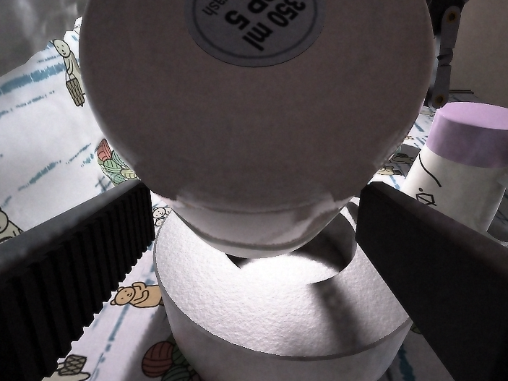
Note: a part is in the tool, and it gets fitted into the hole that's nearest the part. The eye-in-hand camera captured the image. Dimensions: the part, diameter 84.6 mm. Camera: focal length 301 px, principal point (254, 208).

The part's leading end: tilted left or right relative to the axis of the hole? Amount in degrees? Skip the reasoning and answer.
left, 2°

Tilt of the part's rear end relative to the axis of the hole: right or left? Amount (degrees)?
right, 2°

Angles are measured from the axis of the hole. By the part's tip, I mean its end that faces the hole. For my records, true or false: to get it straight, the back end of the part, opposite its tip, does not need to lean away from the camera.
False

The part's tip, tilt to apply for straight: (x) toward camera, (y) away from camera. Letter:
x

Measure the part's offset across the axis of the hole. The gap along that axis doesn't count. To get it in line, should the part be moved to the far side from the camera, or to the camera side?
To the far side from the camera, 20.2 mm.

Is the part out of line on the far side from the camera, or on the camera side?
On the camera side, 20.2 mm.
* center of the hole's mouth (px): (287, 231)
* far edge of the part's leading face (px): (263, 102)
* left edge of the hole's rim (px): (220, 227)
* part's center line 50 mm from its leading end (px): (255, 119)
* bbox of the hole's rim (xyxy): [219, 193, 356, 284]
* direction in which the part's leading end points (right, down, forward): [0.01, 0.28, 0.96]

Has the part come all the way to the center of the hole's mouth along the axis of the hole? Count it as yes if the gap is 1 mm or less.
no
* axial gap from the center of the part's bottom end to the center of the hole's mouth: 53.3 mm
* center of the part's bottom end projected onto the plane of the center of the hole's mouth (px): (256, 250)
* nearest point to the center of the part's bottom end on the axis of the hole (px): (293, 157)
